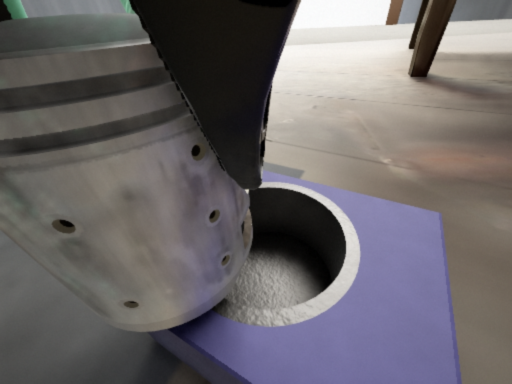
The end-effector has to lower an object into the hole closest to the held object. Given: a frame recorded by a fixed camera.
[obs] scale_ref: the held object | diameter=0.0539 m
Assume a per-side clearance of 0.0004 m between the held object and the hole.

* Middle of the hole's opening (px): [267, 232]
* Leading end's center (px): [175, 244]
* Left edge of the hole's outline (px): [192, 253]
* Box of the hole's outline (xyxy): [192, 187, 346, 309]
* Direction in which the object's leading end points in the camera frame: [0.06, 0.79, 0.62]
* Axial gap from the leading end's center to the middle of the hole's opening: 2.9 mm
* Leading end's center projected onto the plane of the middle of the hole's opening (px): [177, 249]
